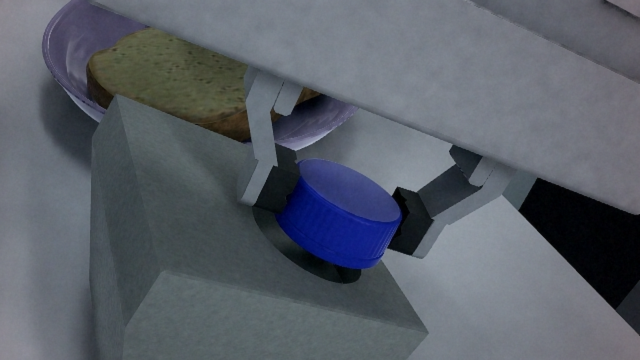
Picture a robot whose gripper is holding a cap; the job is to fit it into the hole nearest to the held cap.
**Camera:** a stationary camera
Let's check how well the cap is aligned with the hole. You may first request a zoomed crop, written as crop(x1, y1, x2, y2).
crop(190, 110, 440, 360)
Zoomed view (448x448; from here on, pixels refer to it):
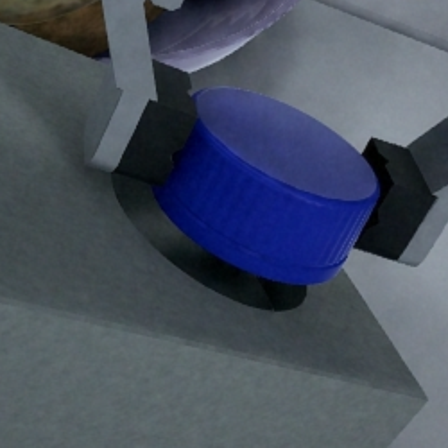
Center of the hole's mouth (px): [211, 228]
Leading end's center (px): [247, 217]
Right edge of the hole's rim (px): [305, 298]
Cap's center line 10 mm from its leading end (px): [269, 175]
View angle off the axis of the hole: 66°
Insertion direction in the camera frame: [-0.55, 0.77, 0.32]
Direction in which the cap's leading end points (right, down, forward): [-0.42, 0.82, 0.38]
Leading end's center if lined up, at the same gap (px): [229, 204]
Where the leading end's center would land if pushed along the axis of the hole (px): [229, 241]
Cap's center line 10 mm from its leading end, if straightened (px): [276, 178]

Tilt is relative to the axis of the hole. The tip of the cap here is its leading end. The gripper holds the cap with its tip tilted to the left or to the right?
The tip is tilted to the right.

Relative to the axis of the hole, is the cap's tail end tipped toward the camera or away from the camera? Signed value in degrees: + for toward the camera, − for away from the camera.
4

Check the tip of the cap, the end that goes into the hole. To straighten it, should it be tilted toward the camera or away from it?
Toward the camera
